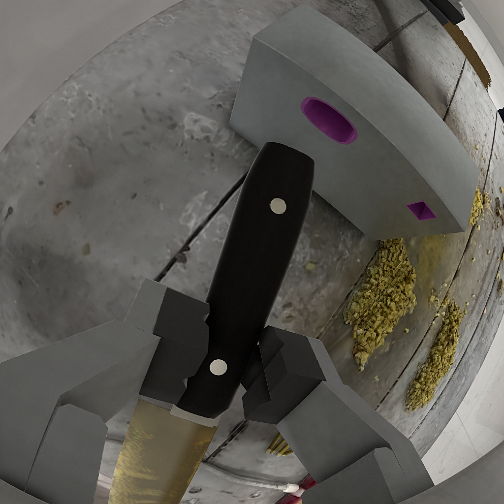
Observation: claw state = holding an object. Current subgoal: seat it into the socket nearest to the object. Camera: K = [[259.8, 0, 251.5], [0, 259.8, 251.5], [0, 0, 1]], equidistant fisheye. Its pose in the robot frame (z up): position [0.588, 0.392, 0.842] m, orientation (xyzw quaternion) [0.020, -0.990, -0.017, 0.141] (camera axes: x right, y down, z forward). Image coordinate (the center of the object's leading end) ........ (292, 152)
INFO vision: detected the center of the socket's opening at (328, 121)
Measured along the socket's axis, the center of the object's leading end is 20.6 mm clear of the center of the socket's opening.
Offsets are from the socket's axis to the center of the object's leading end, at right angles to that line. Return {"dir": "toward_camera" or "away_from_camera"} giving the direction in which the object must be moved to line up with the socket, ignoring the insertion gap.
{"dir": "away_from_camera"}
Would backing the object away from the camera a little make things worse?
No
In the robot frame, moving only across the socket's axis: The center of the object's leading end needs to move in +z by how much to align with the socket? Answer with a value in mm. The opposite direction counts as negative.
-2.2
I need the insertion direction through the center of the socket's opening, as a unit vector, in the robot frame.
[-0.55, -0.84, 0.00]
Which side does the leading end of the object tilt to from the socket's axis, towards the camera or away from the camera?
away
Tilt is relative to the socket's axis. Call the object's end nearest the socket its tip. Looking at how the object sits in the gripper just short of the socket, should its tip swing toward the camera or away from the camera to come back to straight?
Its tip should swing 4° toward the camera.
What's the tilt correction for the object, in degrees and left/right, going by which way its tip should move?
13° right
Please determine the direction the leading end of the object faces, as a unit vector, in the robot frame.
[-0.36, -0.93, -0.10]
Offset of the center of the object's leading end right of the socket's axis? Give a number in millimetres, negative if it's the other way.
-3.2
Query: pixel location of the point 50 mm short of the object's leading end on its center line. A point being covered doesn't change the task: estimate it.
(226, 324)
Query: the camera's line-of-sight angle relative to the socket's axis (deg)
49°
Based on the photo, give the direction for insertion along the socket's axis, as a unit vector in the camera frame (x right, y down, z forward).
[0.56, -0.82, 0.13]
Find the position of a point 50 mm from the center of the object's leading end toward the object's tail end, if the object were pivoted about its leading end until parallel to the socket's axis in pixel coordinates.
(186, 301)
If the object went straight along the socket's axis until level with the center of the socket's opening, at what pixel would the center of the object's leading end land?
(324, 111)
